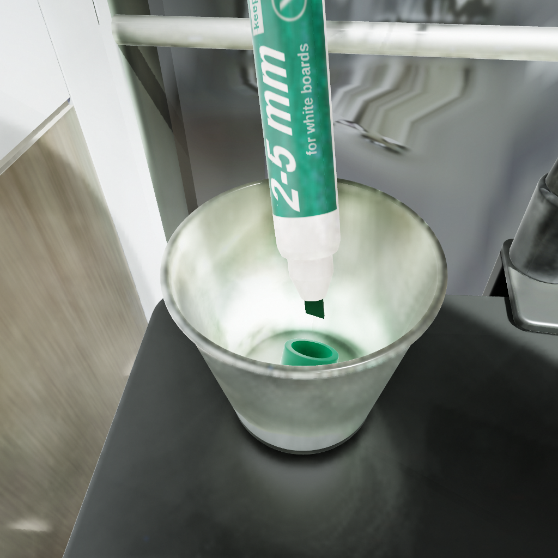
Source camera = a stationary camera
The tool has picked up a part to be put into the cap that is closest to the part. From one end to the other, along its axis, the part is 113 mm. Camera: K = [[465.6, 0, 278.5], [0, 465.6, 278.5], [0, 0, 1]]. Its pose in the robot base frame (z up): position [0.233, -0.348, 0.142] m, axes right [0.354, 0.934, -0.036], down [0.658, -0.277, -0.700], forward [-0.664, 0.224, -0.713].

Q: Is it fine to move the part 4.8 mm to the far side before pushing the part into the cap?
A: No. Swing the part's back end 16 degrees right and 11 degrees to the far side, pivoting on its leading end. Then make that move, and guide it straight in.
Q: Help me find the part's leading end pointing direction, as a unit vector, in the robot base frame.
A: [0.41, -0.07, -0.91]
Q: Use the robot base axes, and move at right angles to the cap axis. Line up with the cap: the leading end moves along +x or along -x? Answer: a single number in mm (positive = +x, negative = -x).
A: -3.3
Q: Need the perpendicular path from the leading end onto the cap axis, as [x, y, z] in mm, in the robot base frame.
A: [-3.3, 2.2, -2.7]
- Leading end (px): [317, 317]
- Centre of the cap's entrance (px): [311, 349]
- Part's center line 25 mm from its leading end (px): [309, 231]
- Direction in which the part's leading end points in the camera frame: [0.11, 0.93, 0.36]
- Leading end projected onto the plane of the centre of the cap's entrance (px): [309, 354]
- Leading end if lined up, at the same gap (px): [319, 312]
